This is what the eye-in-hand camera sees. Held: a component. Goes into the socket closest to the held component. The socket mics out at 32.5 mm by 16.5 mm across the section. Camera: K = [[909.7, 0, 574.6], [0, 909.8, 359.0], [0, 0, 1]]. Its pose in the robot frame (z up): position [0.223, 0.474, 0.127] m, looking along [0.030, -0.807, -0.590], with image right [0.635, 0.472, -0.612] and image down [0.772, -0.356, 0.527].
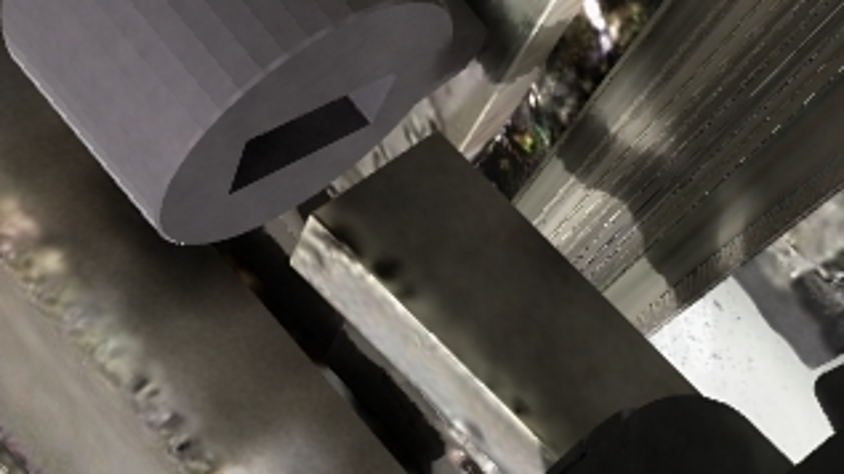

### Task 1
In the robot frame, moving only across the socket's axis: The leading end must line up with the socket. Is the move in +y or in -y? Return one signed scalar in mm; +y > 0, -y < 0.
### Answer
-4.9
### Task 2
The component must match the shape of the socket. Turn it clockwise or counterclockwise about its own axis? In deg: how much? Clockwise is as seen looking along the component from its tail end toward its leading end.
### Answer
Counterclockwise, 2°
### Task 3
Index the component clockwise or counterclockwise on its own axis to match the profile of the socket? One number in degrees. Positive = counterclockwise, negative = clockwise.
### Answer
2
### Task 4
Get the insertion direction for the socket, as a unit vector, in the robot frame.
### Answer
[-1.00, 0.00, 0.00]
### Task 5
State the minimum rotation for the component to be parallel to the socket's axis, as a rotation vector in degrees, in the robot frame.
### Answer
[0, -5, -3]
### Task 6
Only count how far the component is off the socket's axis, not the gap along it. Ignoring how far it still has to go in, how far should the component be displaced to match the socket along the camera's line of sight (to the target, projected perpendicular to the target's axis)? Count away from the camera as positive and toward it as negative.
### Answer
+6.0 mm
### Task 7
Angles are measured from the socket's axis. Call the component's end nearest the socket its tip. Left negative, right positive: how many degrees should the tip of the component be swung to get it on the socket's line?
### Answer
6°
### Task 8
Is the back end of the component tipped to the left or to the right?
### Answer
right
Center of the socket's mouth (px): [315, 131]
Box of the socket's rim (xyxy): [228, 69, 399, 195]
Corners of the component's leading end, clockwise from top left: [308, 213], [438, 127], [410, 177], [287, 262]
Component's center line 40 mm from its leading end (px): [536, 364]
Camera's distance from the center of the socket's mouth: 16.6 cm
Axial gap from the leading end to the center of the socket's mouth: 15.0 mm
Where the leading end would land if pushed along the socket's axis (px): [306, 122]
